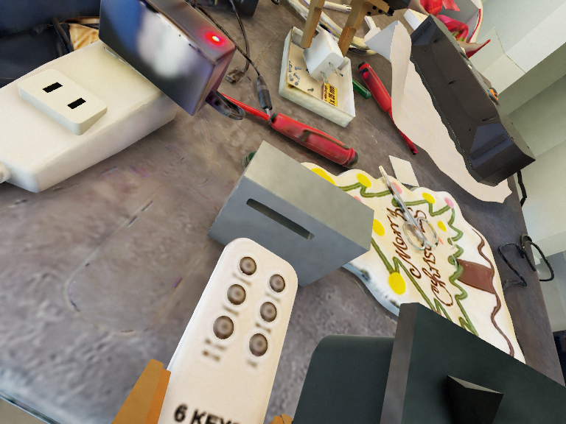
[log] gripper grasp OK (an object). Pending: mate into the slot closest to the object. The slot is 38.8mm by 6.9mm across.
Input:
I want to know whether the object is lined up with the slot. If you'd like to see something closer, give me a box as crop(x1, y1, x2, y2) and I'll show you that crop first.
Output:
crop(100, 84, 440, 424)
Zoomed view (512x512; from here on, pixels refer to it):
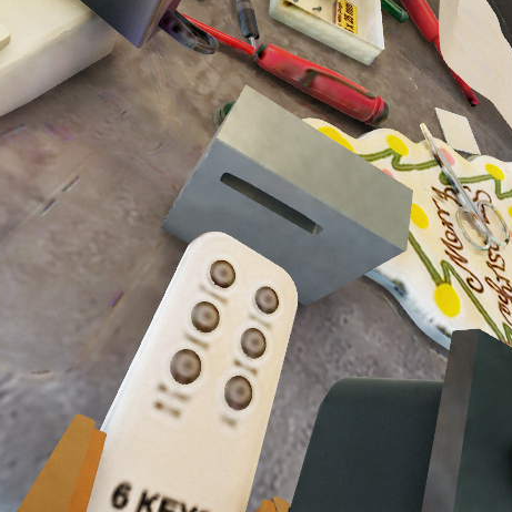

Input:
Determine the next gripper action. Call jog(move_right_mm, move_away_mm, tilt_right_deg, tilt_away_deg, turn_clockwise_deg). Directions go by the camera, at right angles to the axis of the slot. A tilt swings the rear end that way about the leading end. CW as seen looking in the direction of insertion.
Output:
jog(0.5, 0.3, -1, 0, -7)
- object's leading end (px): (252, 253)
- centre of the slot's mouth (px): (272, 204)
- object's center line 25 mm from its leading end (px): (225, 329)
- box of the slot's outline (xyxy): [220, 172, 322, 234]
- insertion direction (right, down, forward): [0.27, -0.73, 0.63]
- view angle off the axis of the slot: 52 deg
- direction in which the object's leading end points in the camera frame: [0.26, -0.73, 0.63]
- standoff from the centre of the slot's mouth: 2.1 cm
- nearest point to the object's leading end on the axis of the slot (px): (254, 254)
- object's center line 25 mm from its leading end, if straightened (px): (224, 329)
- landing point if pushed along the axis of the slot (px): (271, 203)
